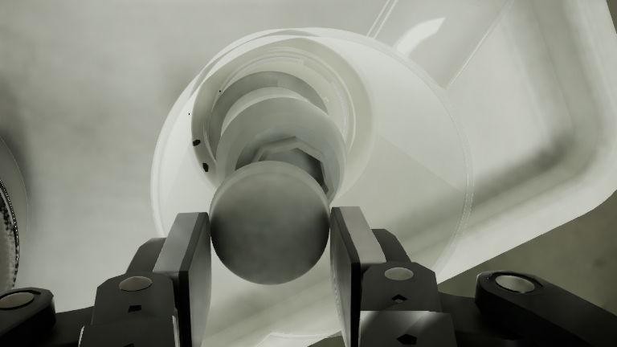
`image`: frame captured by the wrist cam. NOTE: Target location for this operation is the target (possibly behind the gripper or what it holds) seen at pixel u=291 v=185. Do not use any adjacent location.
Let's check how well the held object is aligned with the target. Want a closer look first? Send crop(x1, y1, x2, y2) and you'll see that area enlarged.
crop(140, 50, 400, 310)
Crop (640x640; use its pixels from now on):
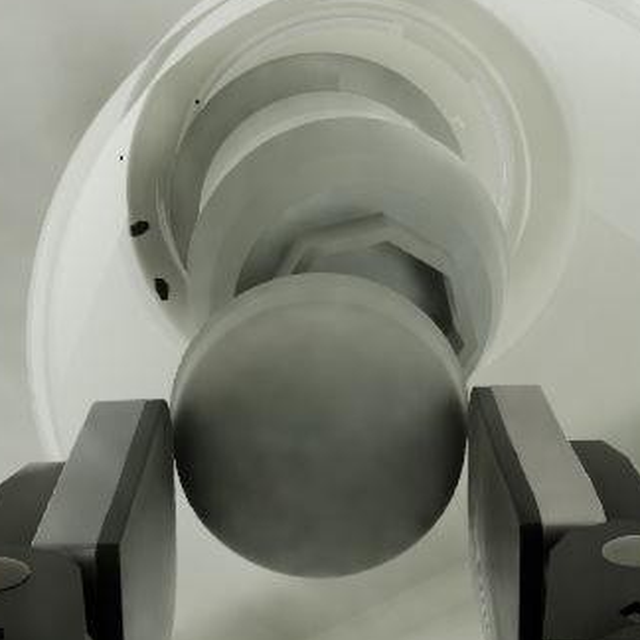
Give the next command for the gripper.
Swing the held object's rear end 4.5 deg to the right and 2.2 deg further from the camera, pivoting on its leading end. Move the held object 7.8 mm to the right and 1.2 mm nearer to the camera. Then slide it straight on.
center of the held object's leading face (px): [320, 418]
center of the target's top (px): [371, 332]
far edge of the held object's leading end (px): [363, 550]
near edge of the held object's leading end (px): [275, 279]
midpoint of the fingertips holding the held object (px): [320, 476]
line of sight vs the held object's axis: 19.1 deg
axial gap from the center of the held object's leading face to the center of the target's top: 17.2 mm
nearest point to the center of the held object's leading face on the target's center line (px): [391, 383]
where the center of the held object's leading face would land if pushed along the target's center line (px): [307, 364]
